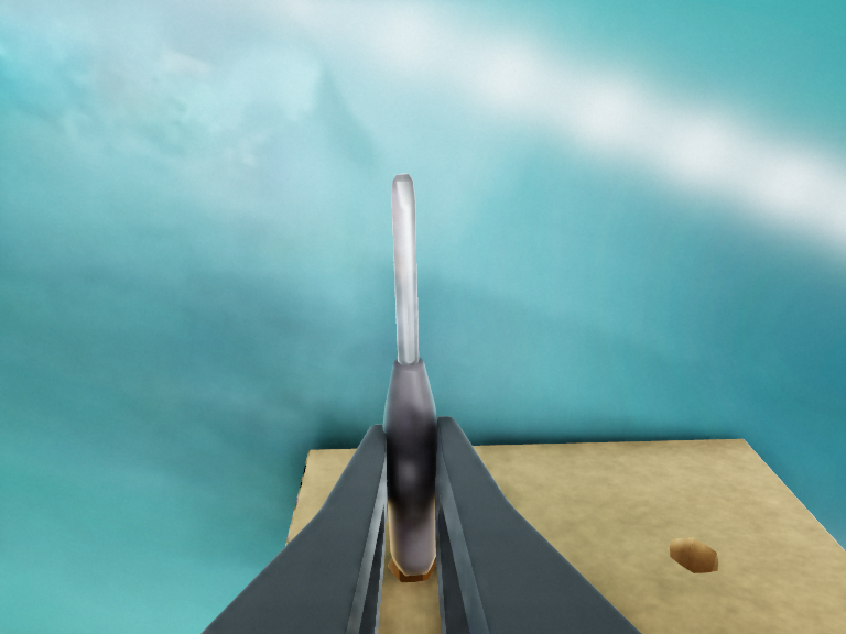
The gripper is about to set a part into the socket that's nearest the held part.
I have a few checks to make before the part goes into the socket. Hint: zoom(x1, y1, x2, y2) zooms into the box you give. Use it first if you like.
zoom(290, 410, 500, 620)
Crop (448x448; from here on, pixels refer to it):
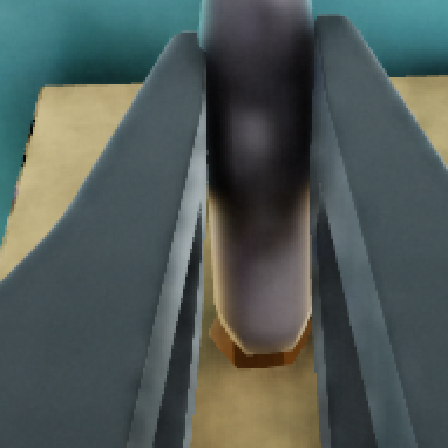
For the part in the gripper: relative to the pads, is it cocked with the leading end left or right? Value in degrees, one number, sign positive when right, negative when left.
2
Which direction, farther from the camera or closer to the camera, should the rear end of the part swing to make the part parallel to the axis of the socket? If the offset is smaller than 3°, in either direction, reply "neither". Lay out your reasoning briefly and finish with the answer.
If it were straight, the part would be seen about 43° from end-on
It's seen about 38° from end-on
Its rear end leans 43 - 38 = 5° closer to the camera, so its leading end points farther from the camera
Final answer: Farther
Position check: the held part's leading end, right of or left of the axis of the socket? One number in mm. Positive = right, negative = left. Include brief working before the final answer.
Leading end at (266, 324), socket at (261, 328)
Gap along the axis ≈ 0.6 mm
Pushed straight in, it lands at (266, 329)
Its miss has a component of 5.0 px right
Scale that way ≈ 9.6 px/mm
Offset = 5.0 / 9.6 = 0.5 mm
Final answer: 0.5
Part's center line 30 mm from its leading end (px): (259, 105)
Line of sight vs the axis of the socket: 43°
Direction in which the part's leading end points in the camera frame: [0.01, 0.88, 0.48]
